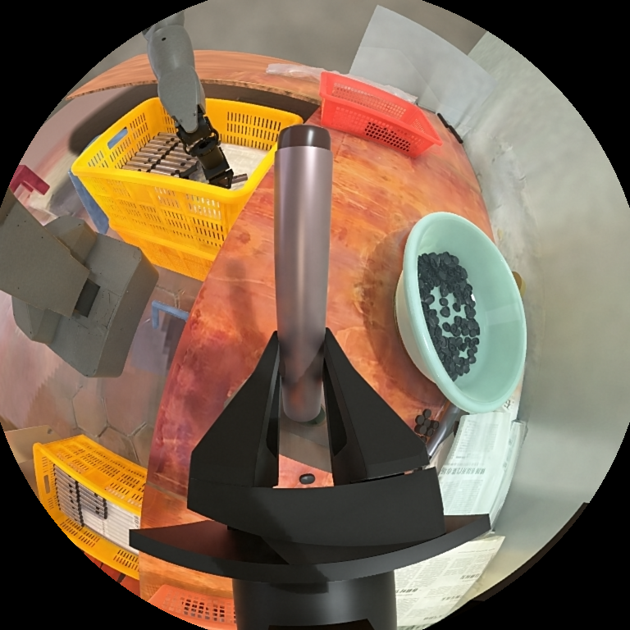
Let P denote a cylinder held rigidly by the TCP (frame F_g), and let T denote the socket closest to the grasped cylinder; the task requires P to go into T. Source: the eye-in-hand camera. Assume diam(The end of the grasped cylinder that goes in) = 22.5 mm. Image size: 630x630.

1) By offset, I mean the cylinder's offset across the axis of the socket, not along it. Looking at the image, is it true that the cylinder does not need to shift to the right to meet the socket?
No
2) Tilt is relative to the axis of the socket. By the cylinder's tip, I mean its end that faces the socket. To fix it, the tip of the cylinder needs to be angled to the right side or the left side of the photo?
It needs to be angled to the left side.
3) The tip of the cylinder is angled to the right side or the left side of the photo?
It is angled to the right side.
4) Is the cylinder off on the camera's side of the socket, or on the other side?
the camera's side
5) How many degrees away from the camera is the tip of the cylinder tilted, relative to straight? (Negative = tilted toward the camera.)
13.3°
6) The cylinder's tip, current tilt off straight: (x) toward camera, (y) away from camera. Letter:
y
